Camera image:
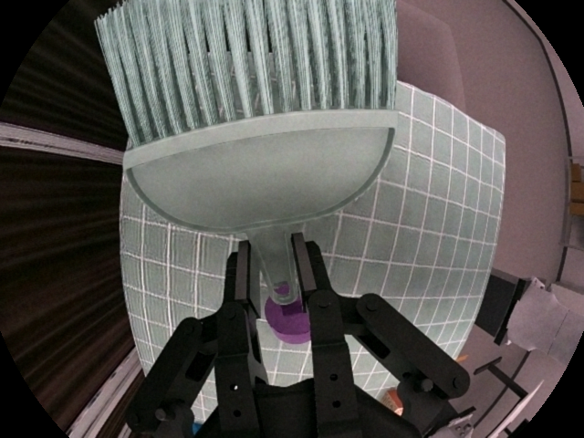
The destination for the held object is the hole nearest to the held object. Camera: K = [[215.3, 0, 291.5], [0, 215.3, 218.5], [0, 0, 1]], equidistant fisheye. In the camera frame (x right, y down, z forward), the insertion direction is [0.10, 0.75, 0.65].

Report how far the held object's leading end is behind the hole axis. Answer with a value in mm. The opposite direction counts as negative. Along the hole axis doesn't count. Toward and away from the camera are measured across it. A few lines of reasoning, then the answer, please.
Leading end at (285, 300), hole at (293, 307)
Gap along the axis ≈ 34.6 mm
Pushed straight in, it lands at (290, 317)
Its miss has a component of 9.0 px toward the viewer
Scale that way ≈ 0.97 px/mm
Offset = 9.0 / 0.97 = 9.3 mm
So: -9.3
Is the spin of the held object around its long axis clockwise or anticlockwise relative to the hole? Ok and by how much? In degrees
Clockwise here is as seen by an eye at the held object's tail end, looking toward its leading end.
1° clockwise
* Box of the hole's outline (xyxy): [279, 299, 308, 316]
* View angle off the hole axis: 26°
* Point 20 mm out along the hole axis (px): (291, 297)
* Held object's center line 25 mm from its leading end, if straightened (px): (281, 283)
